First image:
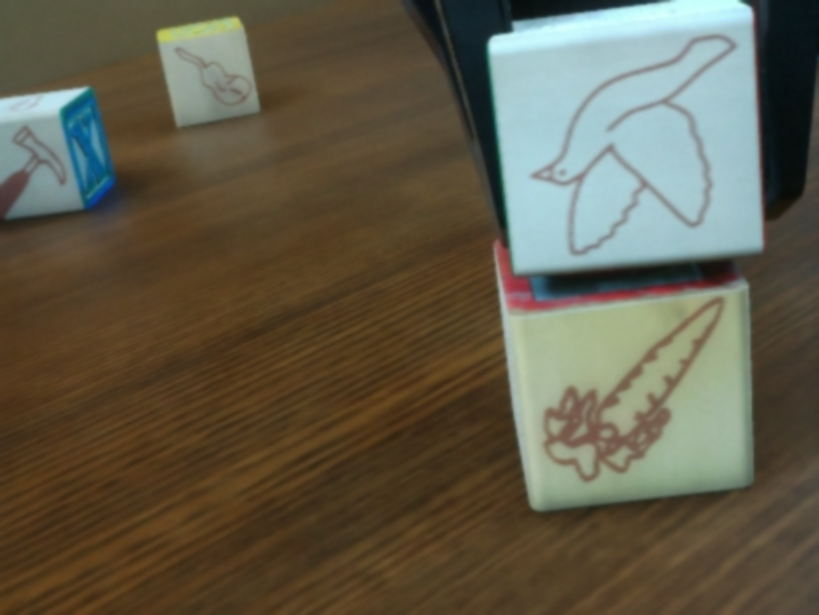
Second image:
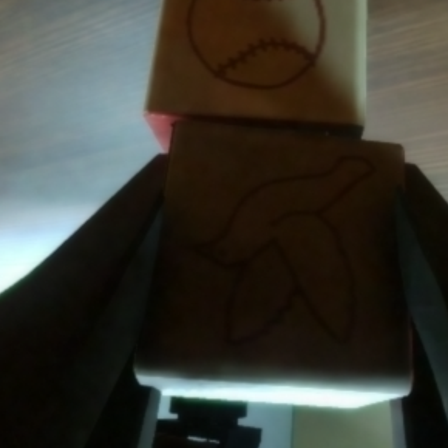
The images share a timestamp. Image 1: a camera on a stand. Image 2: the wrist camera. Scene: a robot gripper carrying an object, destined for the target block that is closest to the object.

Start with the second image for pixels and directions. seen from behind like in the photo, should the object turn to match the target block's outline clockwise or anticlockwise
anticlockwise

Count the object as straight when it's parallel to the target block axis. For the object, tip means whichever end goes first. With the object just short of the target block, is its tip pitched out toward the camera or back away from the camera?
Back away from the camera

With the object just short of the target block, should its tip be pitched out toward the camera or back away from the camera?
Out toward the camera

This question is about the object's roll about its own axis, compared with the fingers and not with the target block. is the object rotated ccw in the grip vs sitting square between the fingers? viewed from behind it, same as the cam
no

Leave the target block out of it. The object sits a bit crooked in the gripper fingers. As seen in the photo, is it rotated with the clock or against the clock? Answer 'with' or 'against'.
with

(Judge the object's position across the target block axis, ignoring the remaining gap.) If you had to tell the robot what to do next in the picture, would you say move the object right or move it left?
I'd say move it left.

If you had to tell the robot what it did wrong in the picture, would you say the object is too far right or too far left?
I'd say it's too far right.

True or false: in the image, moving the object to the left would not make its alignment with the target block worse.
True
